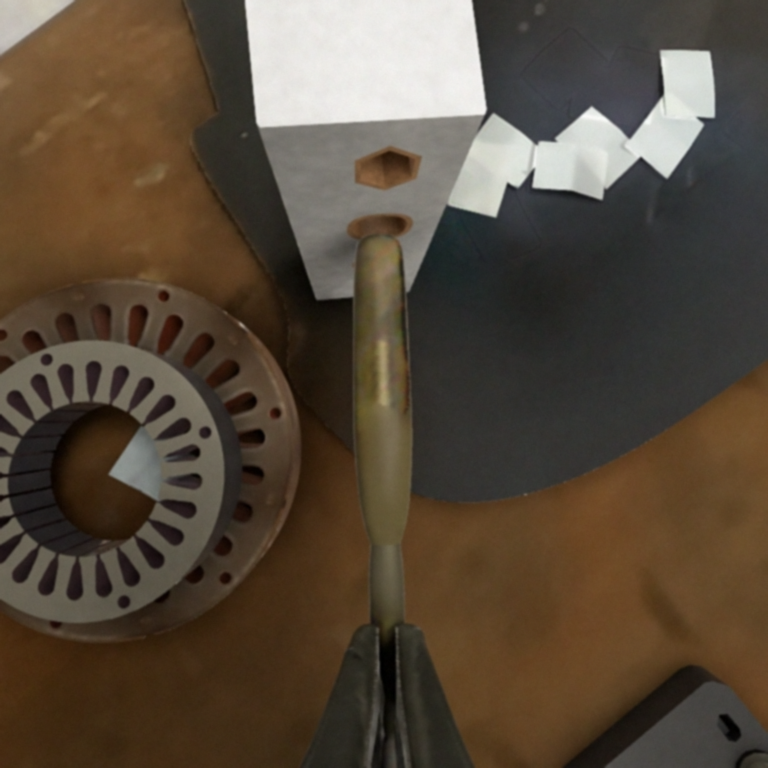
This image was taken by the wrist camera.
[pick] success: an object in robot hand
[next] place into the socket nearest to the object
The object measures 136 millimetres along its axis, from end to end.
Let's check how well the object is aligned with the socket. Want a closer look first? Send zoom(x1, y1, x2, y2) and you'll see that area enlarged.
zoom(220, 160, 500, 440)
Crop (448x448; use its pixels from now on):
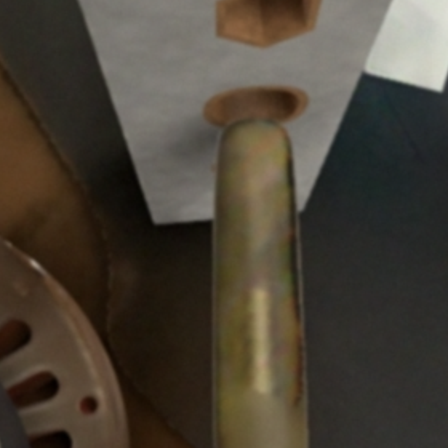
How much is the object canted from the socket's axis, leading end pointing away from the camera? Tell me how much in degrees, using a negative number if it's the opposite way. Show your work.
Leading end at (253, 129)
30 mm back along its center line: (257, 316)
If it were straight, that would be at (274, 318)
The difference has a component of 2.3 px towards the camera
At about 0.87 px/mm, that's 2.3 / 0.87 = 2.6 mm
Its rear end leans asin(2.6 / 30) = 5° that way, so its leading end points away from the camera
=> +5
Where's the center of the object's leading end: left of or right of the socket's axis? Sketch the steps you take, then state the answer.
Leading end at (253, 129), socket at (255, 108)
Gap along the axis ≈ 4.1 mm
Pushed straight in, it lands at (250, 104)
Its miss has a component of 4.4 px left
Scale that way ≈ 6.31 px/mm
Offset = 4.4 / 6.31 = 0.7 mm
=> left
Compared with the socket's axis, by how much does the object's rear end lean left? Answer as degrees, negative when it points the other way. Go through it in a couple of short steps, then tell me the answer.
Leading end at (253, 129)
30 mm back along its center line: (257, 316)
If it were straight, that would be at (274, 318)
The difference has a component of 17.0 px left
At about 6.59 px/mm, that's 17.0 / 6.59 = 2.6 mm
Its rear end leans asin(2.6 / 30) = 5° that way, so its leading end points right
=> +5
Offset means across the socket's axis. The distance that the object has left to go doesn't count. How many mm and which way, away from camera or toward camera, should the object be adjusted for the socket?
1.7 mm away from the camera.
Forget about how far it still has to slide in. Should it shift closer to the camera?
No
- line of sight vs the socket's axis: 65°
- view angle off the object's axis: 62°
